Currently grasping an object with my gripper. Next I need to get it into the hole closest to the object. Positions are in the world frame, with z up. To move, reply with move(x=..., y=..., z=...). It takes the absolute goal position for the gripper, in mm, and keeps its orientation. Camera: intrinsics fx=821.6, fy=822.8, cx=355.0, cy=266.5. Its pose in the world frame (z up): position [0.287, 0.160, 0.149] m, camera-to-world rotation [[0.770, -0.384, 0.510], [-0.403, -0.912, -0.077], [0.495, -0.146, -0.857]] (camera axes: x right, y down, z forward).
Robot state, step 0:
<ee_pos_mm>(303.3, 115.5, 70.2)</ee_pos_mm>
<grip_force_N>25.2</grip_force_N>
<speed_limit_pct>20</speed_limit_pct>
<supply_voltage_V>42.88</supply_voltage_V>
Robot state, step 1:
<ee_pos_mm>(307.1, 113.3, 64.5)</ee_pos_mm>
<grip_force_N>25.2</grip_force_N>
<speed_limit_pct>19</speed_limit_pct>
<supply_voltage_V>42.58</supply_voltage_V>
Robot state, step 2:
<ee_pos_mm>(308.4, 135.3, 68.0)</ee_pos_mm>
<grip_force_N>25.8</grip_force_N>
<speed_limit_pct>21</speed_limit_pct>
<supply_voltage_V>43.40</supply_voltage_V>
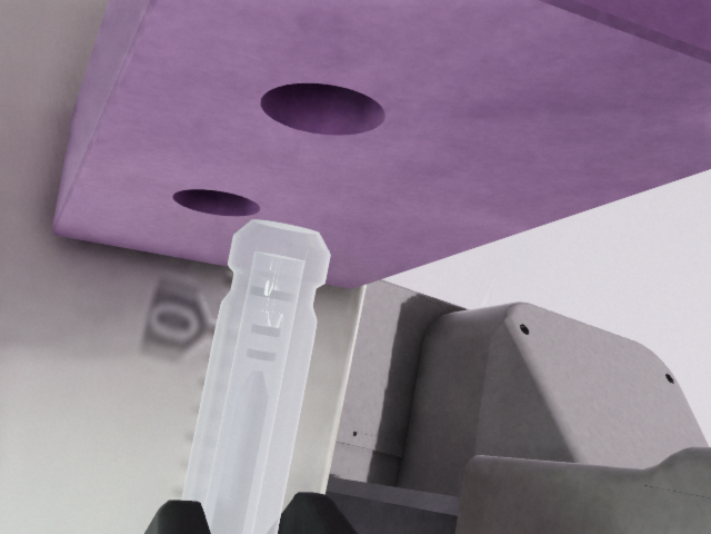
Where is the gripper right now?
(308.4, 135.3, 68.0)

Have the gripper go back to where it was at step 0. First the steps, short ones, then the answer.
Now at (308.4, 135.3, 68.0)
Move by (-5.1, -19.8, 2.2)
x: 308.4 - 5.1 = 303.3
y: 135.3 - 19.8 = 115.5
z: 68.0 + 2.2 = 70.2
Final answer: move(x=303.3, y=115.5, z=70.2)

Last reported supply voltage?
43.40 V
